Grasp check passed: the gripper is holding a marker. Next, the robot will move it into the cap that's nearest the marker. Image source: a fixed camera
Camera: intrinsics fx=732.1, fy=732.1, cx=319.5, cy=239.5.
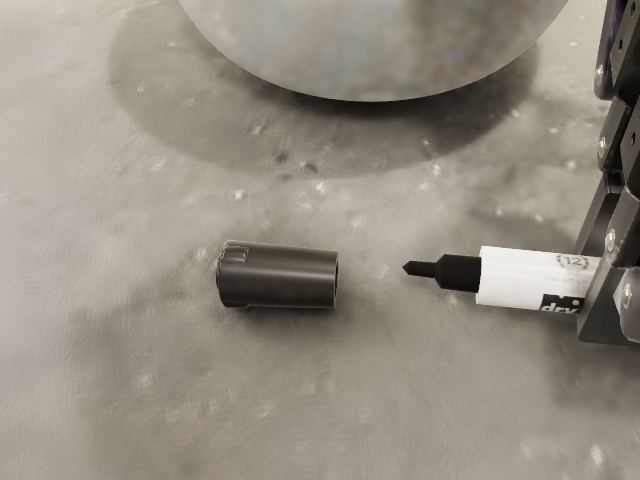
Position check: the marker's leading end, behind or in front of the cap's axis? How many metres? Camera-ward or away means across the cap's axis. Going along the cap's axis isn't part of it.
Can't tell exactly from this view: somewhere between 0.0190 m in front and 0.0020 m behind. I'd look again from closer, or from another side.

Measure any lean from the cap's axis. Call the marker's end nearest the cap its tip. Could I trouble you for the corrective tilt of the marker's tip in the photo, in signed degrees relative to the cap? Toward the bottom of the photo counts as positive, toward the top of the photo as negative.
+2°

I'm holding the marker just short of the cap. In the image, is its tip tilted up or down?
Up

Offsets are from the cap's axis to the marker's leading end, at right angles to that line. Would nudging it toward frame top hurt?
Yes
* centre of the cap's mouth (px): (336, 279)
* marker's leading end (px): (401, 266)
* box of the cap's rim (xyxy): [334, 260, 337, 298]
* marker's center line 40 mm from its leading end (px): (551, 282)
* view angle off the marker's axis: 89 deg
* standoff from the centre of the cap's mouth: 0.0180 m
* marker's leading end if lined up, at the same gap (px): (400, 283)
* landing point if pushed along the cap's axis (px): (336, 262)
